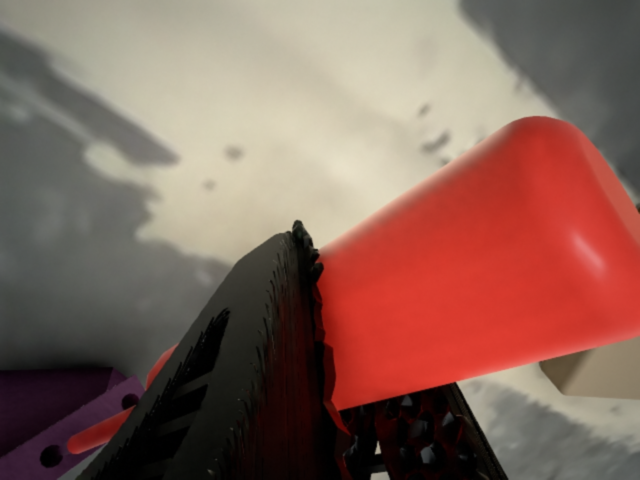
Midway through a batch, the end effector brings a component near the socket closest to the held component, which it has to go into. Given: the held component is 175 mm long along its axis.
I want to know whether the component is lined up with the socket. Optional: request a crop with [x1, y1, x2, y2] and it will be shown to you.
[20, 380, 120, 480]
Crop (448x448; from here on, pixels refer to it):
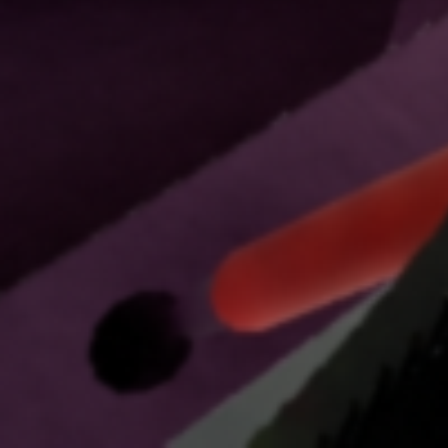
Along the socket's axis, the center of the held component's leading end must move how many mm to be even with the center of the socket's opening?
Hard to tell from nearly end-on: about 0 to 11 mm. A side view would help.
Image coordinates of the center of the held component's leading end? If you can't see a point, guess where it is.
(194, 313)
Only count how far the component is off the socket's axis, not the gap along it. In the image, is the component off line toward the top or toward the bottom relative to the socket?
Toward the top
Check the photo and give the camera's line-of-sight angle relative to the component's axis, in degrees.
16
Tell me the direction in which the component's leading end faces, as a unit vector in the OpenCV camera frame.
[-0.67, 0.43, 0.61]
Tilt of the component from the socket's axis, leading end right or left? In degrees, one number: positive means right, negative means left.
-1
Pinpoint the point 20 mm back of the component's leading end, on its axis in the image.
(283, 274)
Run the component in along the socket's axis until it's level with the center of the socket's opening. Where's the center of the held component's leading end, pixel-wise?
(166, 326)
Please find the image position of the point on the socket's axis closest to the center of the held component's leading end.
(170, 328)
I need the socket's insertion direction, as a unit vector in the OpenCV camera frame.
[-0.65, 0.43, 0.63]
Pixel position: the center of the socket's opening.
(143, 341)
